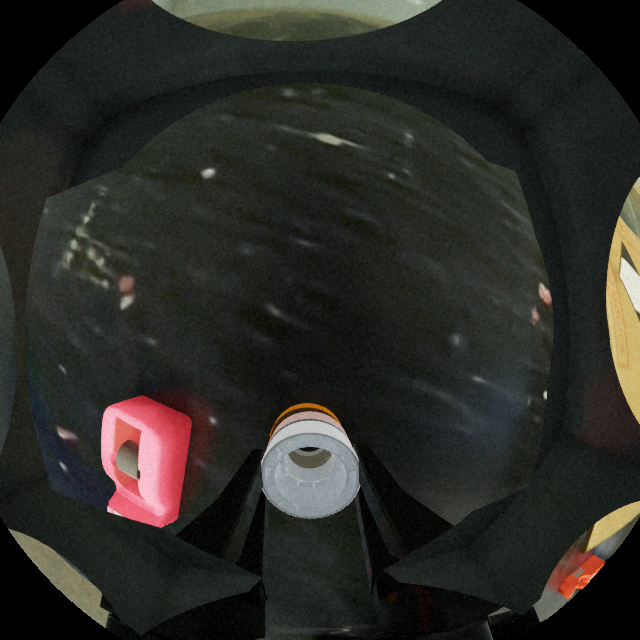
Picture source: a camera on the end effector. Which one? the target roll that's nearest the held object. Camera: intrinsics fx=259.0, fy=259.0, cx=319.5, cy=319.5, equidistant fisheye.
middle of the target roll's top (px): [309, 459]
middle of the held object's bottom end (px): [310, 461]
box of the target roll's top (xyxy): [265, 418, 353, 496]
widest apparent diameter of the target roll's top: 88 px
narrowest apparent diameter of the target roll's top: 78 px
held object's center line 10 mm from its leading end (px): [310, 471]
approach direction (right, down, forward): [-0.04, 0.16, 0.99]
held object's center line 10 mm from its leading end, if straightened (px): [310, 471]
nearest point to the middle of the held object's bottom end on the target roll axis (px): [309, 476]
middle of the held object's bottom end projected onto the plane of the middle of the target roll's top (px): [310, 446]
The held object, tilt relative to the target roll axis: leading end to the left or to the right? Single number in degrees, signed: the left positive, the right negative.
0
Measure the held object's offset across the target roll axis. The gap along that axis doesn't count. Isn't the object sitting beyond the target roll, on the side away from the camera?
No
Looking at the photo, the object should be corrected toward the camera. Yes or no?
No
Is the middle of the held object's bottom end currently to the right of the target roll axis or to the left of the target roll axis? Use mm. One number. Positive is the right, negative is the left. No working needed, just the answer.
0
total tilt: 0°
